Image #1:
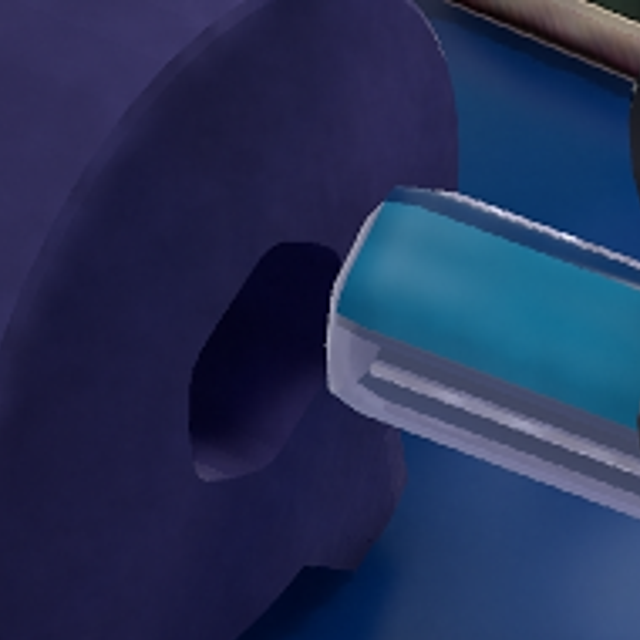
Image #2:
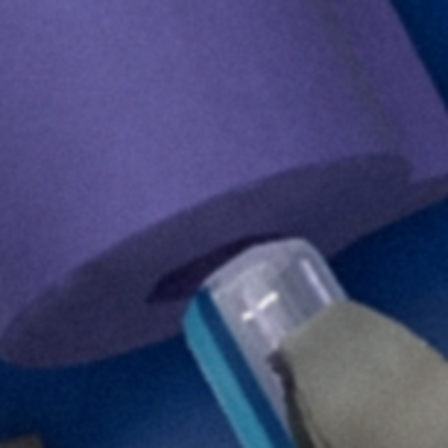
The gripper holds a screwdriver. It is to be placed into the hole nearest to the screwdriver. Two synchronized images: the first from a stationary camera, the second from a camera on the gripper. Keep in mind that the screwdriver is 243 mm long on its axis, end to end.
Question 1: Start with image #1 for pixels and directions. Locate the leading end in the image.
(357, 283)
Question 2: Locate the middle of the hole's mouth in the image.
(271, 362)
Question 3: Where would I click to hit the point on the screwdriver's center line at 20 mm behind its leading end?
(557, 358)
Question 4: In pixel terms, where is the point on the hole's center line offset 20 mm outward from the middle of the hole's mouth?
(461, 448)
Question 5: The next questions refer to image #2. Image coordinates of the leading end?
(238, 269)
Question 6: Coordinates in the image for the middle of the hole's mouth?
(217, 268)
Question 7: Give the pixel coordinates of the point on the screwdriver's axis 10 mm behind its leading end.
(271, 326)
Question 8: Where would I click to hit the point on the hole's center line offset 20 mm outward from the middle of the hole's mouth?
(265, 390)
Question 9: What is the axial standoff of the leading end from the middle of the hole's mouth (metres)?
0.004 m
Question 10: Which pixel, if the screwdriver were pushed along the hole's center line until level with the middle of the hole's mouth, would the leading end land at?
(229, 246)
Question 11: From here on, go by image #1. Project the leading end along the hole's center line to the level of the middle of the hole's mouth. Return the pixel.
(323, 268)
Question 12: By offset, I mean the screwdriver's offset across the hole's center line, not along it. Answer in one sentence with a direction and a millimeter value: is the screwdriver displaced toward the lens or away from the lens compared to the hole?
It is displaced 2 mm away from the lens.
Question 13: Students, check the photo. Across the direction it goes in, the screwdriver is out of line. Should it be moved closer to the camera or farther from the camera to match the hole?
Closer
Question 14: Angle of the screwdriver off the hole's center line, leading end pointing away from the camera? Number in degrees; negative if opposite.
-8
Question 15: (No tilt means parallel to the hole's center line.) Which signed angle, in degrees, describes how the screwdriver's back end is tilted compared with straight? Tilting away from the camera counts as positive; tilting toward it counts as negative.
+8°
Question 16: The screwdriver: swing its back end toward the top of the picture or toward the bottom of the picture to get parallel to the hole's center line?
Down
